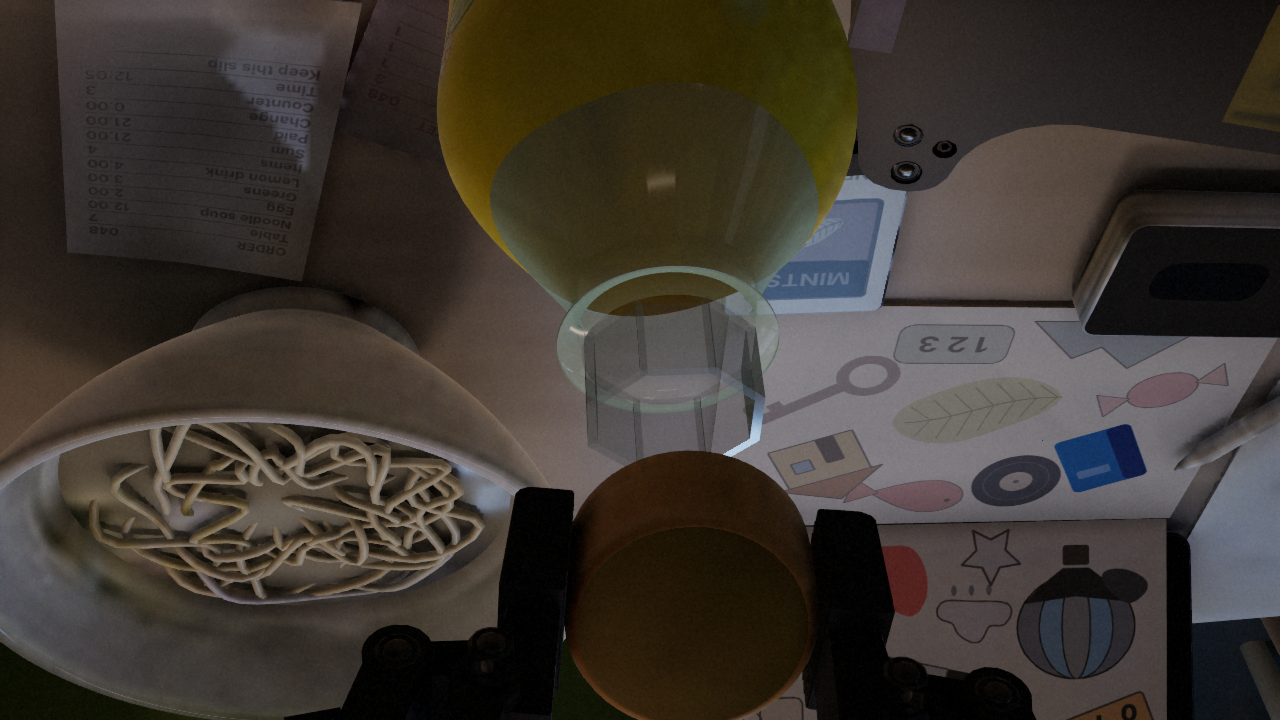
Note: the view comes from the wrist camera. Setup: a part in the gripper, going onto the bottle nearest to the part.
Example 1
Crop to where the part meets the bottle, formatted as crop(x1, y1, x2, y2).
crop(350, 230, 840, 720)
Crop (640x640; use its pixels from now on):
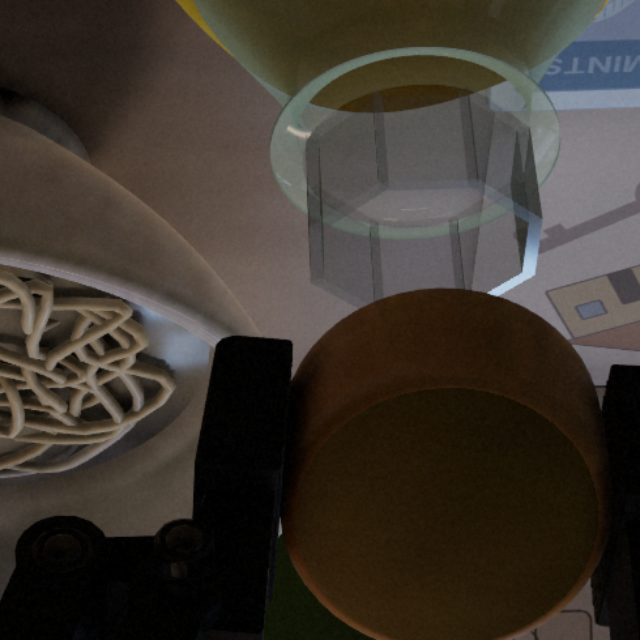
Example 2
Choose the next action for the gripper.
Swing the part's back end 29 degrees farther from the camera, pivoting on its leading end. Then slide it straight on.
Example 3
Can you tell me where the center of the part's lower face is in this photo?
(441, 429)
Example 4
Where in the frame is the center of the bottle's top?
(425, 251)
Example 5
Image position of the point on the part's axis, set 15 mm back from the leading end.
(446, 512)
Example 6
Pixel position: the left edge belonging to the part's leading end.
(282, 441)
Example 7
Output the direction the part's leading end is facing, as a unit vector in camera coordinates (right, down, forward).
[0.00, -0.38, 0.92]
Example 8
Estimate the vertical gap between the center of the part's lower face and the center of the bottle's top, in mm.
21.4 mm
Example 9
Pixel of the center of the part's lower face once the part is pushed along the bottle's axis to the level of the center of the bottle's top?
(425, 253)
